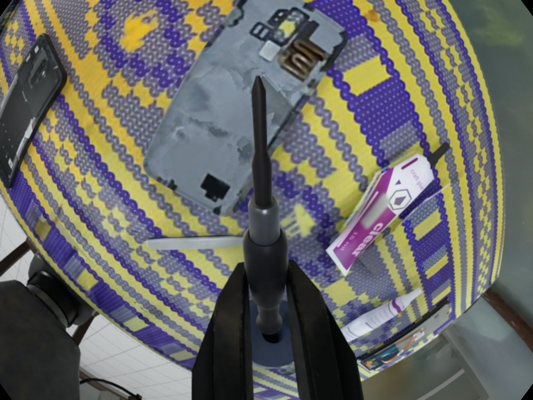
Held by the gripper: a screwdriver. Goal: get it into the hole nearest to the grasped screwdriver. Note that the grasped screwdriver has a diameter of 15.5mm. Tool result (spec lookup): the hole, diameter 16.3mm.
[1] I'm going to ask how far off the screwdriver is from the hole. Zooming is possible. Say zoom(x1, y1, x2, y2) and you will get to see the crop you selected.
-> zoom(220, 270, 320, 370)
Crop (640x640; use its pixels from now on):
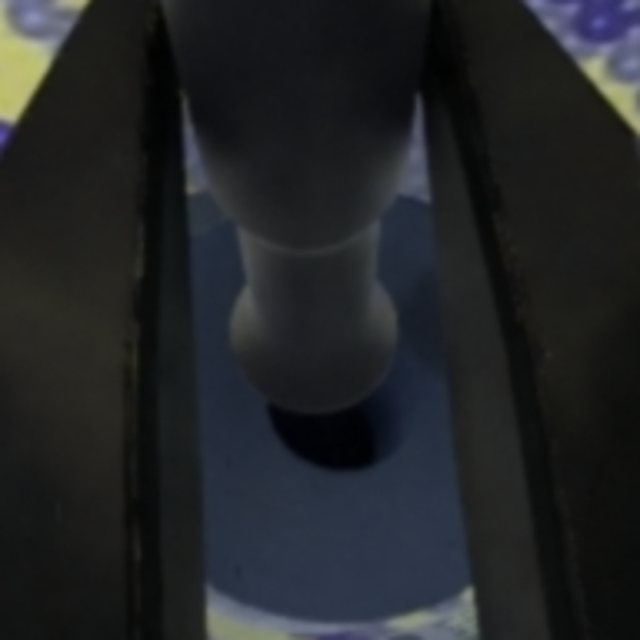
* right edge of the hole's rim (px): (418, 399)
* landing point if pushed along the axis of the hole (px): (294, 381)
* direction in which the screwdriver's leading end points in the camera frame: [0.02, 0.72, 0.69]
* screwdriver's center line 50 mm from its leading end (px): (304, 146)
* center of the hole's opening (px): (342, 400)
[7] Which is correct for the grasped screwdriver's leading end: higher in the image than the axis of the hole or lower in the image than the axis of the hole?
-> higher
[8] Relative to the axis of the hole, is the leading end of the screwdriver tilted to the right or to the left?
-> right
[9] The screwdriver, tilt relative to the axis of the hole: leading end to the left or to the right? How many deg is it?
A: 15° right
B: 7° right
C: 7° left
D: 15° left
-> B
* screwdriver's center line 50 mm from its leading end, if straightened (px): (393, 160)
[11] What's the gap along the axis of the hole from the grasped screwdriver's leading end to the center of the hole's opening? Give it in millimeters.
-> Unclear when looking along the axis: about 12 to 30 mm. A look from the side would help.
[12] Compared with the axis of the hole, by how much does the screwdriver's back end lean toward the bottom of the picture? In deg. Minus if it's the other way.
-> -1
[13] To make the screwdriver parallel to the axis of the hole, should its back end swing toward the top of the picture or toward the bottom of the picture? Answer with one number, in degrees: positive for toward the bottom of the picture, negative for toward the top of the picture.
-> 1
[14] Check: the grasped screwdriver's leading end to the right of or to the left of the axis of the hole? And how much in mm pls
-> left, 5.3 mm
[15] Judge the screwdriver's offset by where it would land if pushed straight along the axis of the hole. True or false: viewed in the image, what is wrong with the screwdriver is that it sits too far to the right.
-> False
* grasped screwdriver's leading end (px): (314, 338)
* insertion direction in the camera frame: [-0.09, 0.70, 0.70]
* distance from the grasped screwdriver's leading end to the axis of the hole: 5.7 mm
